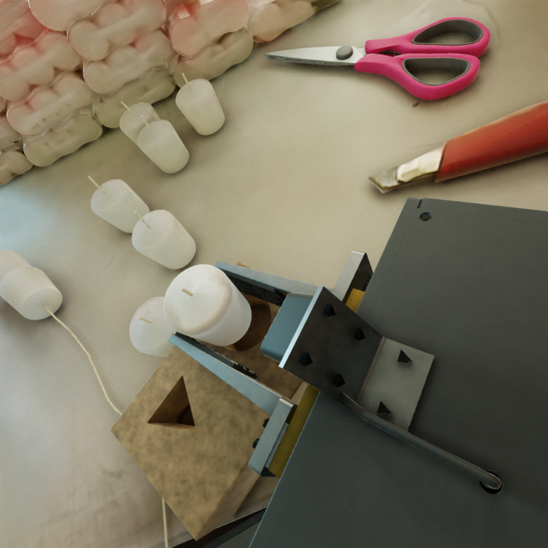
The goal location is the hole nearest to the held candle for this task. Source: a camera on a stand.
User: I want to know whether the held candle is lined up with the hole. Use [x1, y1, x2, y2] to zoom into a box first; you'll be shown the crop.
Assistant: [180, 240, 330, 390]
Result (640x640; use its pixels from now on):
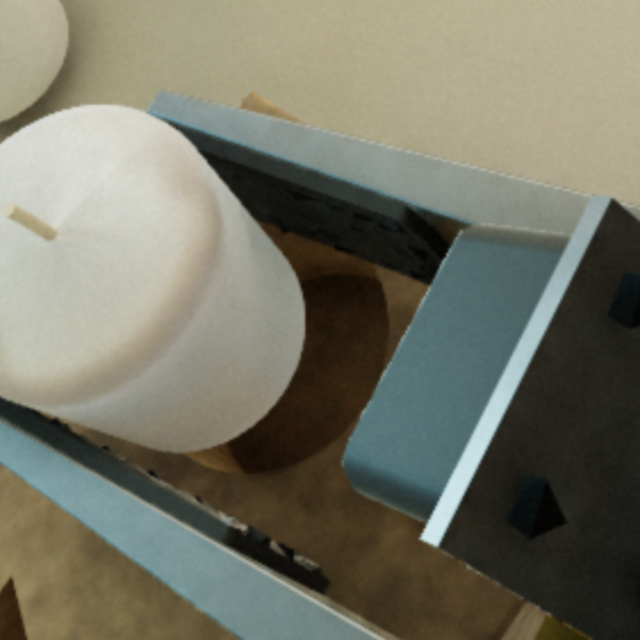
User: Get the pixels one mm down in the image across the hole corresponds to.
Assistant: 6.8
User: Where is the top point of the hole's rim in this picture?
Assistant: (265, 212)
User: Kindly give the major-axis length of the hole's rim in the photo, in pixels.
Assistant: 273
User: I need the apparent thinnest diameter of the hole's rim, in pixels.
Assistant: 237
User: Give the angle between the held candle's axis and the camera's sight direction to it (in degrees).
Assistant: 31
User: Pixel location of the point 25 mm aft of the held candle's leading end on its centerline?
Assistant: (118, 281)
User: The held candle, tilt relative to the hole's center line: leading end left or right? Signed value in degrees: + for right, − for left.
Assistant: 0
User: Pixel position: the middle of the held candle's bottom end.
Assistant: (200, 338)
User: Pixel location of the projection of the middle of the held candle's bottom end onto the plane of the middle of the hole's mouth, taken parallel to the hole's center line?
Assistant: (201, 339)
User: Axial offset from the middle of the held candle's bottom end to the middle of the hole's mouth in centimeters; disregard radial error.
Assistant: 0.06 cm
